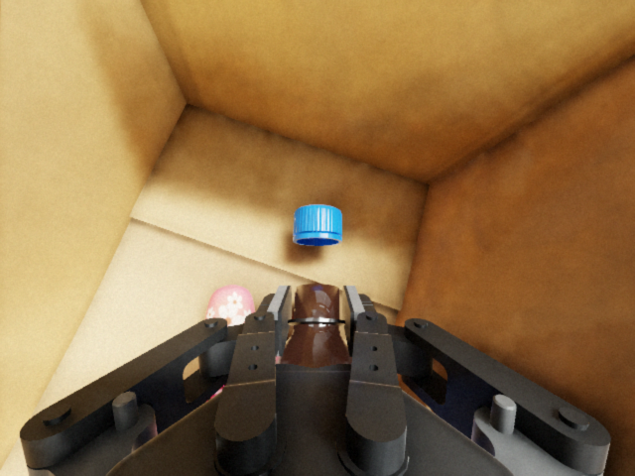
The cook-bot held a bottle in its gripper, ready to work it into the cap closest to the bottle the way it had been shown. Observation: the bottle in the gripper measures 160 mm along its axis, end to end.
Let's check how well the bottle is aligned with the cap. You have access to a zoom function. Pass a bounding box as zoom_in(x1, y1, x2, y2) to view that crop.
zoom_in(220, 190, 420, 390)
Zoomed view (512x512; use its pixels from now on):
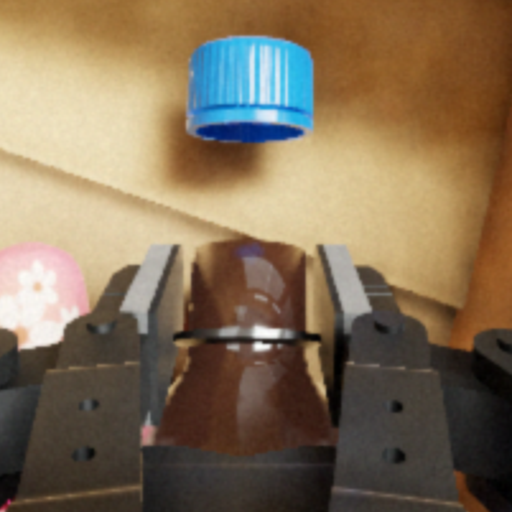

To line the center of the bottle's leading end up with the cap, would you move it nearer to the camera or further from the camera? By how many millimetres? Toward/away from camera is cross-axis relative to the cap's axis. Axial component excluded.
Hard to tell from this view: probably between 1.0 mm nearer and 14.0 mm further. A closer look or another angle would help.

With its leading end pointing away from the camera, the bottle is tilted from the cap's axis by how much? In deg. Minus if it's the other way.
12

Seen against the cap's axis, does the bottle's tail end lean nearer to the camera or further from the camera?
nearer
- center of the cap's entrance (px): (249, 132)
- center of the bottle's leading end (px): (248, 252)
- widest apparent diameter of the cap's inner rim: 110 px
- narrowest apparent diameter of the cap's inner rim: 19 px
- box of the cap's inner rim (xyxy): [195, 122, 305, 141]
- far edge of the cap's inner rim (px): (249, 141)
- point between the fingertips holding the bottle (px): (248, 296)
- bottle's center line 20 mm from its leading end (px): (247, 346)
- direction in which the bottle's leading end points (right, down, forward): [0.01, -0.92, 0.40]
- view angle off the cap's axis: 80°
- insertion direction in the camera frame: [0.01, -0.98, 0.19]
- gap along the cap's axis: 27.8 mm
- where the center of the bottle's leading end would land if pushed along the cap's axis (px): (250, 130)
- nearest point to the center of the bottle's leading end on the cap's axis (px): (248, 252)
